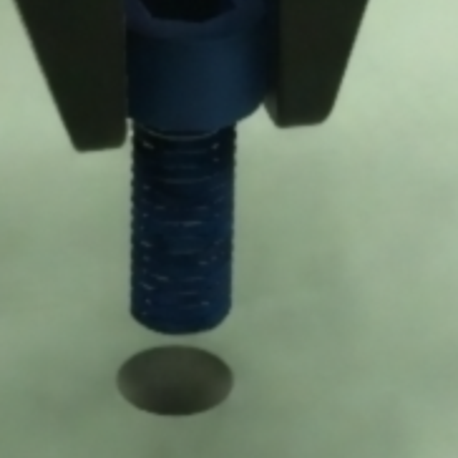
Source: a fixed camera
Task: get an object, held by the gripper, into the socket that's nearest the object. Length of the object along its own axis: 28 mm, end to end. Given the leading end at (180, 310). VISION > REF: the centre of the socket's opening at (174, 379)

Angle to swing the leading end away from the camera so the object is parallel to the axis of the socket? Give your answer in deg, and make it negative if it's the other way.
+2
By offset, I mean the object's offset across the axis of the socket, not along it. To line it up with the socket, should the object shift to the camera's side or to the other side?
the camera's side
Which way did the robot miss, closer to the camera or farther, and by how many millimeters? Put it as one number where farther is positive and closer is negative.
+3 mm
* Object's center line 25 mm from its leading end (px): (186, 31)
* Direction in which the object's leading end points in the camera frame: [-0.07, 0.78, 0.62]
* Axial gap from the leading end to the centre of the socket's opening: 4 mm
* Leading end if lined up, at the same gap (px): (174, 336)
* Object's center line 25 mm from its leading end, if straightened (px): (181, 38)
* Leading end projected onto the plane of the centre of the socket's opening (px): (180, 353)
